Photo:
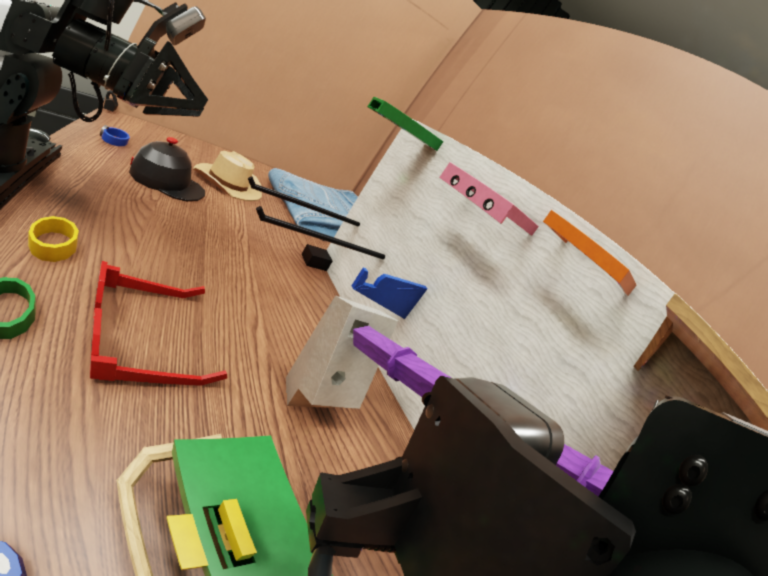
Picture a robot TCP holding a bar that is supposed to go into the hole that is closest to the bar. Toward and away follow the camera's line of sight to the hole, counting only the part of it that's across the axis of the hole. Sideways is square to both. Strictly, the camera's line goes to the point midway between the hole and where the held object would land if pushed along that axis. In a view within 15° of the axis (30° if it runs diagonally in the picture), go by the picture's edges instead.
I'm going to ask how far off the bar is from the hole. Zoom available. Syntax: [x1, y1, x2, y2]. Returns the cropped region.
[340, 300, 440, 400]
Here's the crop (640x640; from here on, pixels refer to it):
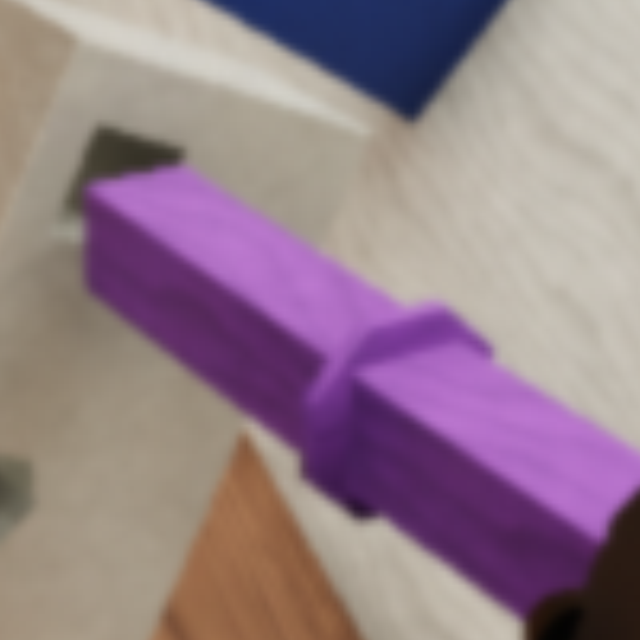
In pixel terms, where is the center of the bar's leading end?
(134, 227)
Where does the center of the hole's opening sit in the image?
(119, 192)
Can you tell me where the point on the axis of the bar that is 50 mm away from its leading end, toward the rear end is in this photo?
(371, 393)
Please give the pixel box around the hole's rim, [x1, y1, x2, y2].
[50, 123, 187, 257]
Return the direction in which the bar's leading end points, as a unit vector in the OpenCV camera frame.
[-0.55, -0.24, 0.80]
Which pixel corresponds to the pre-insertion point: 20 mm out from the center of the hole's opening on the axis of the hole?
(209, 253)
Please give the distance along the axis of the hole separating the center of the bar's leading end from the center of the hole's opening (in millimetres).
9 mm
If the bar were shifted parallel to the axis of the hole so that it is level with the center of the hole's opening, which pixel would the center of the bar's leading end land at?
(96, 200)
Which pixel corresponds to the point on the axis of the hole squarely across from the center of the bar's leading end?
(158, 218)
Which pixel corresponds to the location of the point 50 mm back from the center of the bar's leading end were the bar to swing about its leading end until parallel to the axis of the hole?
(392, 402)
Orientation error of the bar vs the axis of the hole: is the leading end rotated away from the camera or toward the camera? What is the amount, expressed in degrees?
Away, 4°
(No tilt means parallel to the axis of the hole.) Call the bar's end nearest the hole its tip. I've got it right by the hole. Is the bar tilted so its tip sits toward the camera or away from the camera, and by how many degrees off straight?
Tip away from the camera, 4°
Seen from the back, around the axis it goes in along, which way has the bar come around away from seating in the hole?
Counterclockwise
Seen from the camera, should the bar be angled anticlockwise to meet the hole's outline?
No
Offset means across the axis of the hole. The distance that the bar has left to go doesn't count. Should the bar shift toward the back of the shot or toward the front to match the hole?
Toward the back
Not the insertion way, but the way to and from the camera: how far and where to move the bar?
2 mm farther from the camera
